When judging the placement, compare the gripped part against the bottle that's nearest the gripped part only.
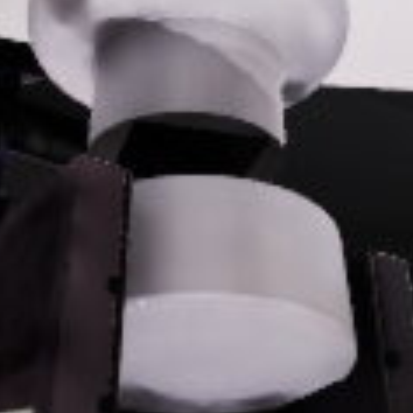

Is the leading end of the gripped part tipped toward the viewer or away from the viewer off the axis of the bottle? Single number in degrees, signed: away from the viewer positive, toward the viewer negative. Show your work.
If it were straight, the gripped part would be seen about 70° from end-on
It's seen about 64° from end-on
Its rear end leans 70 - 64 = 6° toward the viewer, so its leading end points away from the viewer
=> 6

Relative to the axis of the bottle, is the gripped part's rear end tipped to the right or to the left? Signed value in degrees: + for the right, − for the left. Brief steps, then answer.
Leading end at (194, 250)
10 mm back along its center line: (195, 327)
If it were straight, that would be at (194, 329)
The difference has a component of 1.3 px to the right
At about 7.86 px/mm, that's 1.3 / 7.86 = 0.2 mm
Its rear end leans asin(0.2 / 10) = 1° that way, so its leading end points to the left
=> 1

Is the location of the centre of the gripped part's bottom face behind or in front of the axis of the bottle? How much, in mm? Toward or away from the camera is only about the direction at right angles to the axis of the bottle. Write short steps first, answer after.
Leading end at (194, 250), bottle at (186, 160)
Gap along the axis ≈ 16.5 mm
Pushed straight on, it lands at (194, 139)
Its miss has a component of 21.2 px toward the viewer
Scale that way ≈ 3.02 px/mm
Offset = 21.2 / 3.02 = 7.0 mm
=> 7.0 mm in front

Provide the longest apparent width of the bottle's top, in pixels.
197

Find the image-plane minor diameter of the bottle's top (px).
89

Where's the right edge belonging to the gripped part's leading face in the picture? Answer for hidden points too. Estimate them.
(339, 250)
